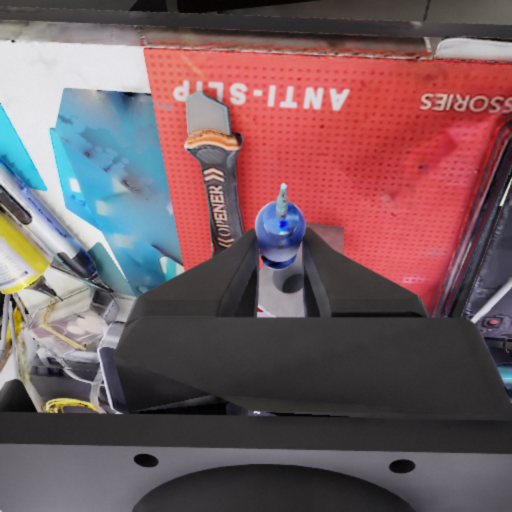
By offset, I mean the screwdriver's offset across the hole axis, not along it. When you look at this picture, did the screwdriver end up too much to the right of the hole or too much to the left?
left
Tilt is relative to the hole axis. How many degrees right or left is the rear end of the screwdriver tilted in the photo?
12° right.
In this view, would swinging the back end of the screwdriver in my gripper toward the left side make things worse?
No
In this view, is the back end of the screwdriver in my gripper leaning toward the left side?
No
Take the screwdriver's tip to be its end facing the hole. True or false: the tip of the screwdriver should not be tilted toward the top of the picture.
True
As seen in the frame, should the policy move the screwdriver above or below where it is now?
Below
